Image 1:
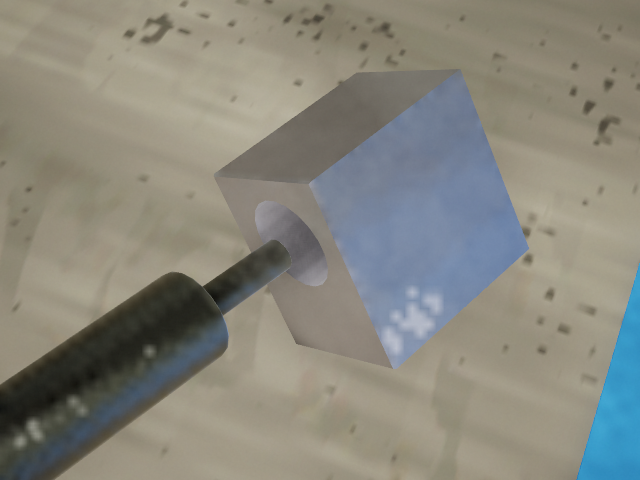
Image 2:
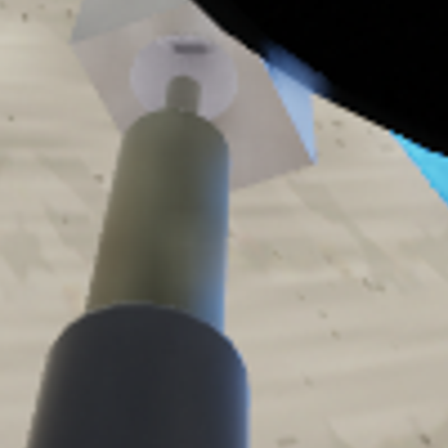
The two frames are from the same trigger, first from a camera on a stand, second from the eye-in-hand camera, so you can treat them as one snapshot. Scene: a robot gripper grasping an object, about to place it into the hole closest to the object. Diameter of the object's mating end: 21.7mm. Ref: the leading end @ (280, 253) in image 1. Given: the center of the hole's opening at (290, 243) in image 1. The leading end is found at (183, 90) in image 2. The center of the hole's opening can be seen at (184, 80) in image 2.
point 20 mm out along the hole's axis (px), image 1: (228, 292)
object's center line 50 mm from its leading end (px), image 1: (110, 373)
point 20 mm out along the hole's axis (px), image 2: (177, 131)
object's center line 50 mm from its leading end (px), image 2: (165, 225)
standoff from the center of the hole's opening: 3.7 mm
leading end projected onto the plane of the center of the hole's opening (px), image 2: (184, 81)
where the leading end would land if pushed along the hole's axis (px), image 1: (291, 245)

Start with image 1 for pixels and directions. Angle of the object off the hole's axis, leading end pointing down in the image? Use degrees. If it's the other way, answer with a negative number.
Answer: 2.5

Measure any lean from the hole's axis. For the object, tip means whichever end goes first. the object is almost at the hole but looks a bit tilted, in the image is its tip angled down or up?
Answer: its tip is angled down.

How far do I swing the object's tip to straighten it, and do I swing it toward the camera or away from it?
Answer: 2.8°, toward the camera

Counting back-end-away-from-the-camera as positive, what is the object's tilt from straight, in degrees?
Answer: -2.8 degrees
